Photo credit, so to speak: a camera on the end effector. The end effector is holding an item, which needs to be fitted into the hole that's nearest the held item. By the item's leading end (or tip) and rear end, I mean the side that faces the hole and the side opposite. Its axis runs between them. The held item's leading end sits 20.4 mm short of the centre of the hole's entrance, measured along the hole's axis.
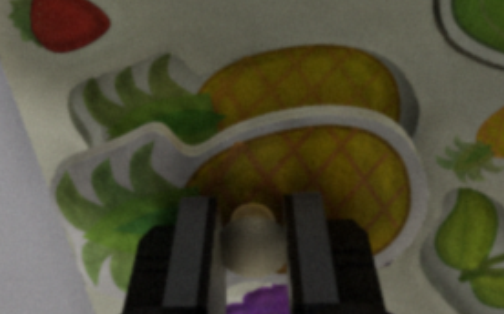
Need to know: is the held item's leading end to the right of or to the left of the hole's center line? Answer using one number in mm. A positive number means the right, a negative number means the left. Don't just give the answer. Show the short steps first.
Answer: Leading end at [238, 198], hole at [242, 130]
Gap along the axis ≈ 20.4 mm
Pushed straight in, it lands at [247, 130]
Its miss has a component of 4.2 px to the right
Scale that way ≈ 4.97 px/mm
Offset = 4.2 / 4.97 = 0.8 mm
Answer: 0.8
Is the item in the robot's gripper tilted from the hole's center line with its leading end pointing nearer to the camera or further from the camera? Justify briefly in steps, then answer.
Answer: If it were straight, the item would be seen about 43° from end-on
It's seen about 35° from end-on
Its rear end leans 43 - 35 = 8° nearer to the camera, so its leading end points further from the camera
Answer: Further
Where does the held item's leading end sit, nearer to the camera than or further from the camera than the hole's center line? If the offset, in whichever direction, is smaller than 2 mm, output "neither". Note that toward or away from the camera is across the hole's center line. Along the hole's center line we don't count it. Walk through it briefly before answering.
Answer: Leading end at [238, 198], hole at [242, 130]
Gap along the axis ≈ 20.4 mm
Pushed straight in, it lands at [247, 130]
Its miss has a component of 0.6 px nearer to the camera
Scale that way ≈ 3.86 px/mm
Offset = 0.6 / 3.86 = 0.2 mm
Answer: neither
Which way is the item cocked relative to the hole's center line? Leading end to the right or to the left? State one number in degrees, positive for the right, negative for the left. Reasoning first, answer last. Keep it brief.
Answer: Leading end at [238, 198]
10 mm back along its center line: [238, 231]
If it were straight, that would be at [234, 236]
The difference has a component of 3.5 px to the right
At about 5.67 px/mm, that's 3.5 / 5.67 = 0.6 mm
Its rear end leans asin(0.6 / 10) = 3° that way, so its leading end points to the left
Answer: -3
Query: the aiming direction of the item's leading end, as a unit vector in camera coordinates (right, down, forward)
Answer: [0.09, -0.46, 0.88]
